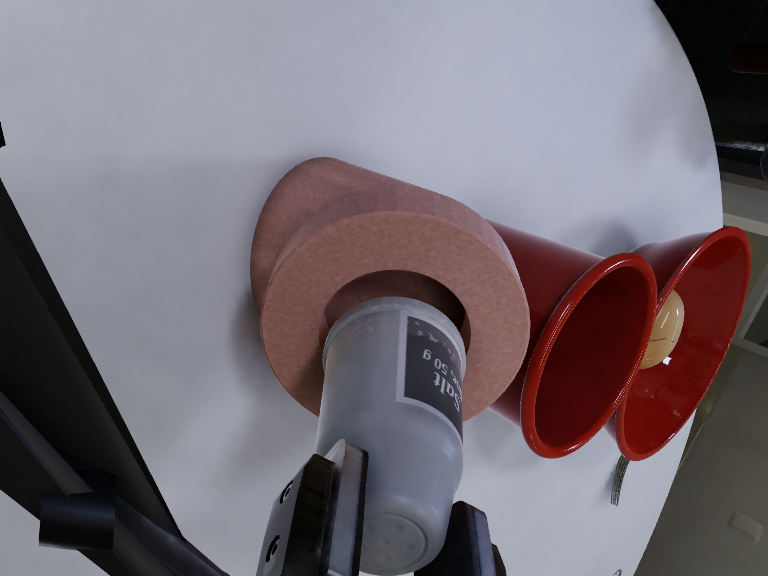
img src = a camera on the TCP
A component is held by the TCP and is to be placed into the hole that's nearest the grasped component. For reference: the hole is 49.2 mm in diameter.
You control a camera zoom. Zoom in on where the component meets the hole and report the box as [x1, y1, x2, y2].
[190, 156, 610, 576]
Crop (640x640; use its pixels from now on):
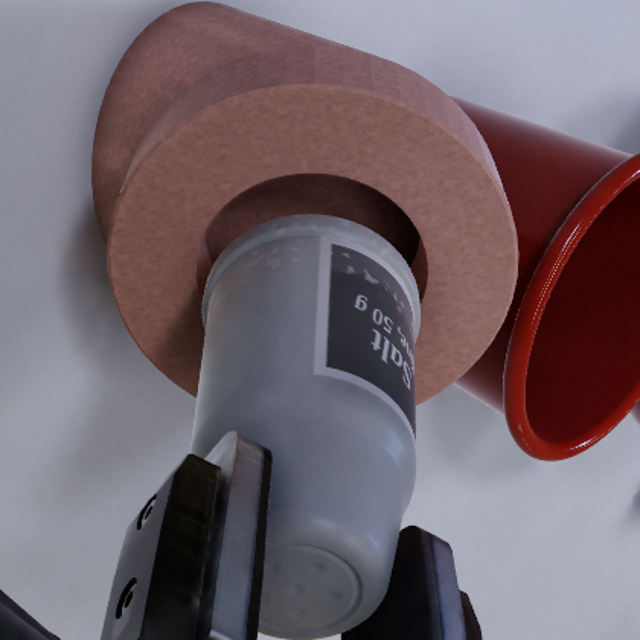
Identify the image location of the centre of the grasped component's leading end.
x=311, y=303
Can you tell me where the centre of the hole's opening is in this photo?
x=311, y=275
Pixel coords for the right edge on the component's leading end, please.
x=418, y=307
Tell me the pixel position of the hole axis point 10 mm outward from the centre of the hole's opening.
x=311, y=303
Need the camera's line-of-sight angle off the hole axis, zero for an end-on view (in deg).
33.9
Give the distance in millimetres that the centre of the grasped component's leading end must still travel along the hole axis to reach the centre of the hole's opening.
1.6 mm
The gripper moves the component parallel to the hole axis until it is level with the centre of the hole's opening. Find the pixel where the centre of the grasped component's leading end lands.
x=311, y=299
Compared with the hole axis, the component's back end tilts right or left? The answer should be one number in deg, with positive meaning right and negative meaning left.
-1.4
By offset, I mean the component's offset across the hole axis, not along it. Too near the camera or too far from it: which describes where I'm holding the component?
Too far from it.
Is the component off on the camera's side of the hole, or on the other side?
the other side
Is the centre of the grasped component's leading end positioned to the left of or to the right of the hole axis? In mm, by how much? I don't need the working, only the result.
0.1 mm right
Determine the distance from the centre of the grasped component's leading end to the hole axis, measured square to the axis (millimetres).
6.1
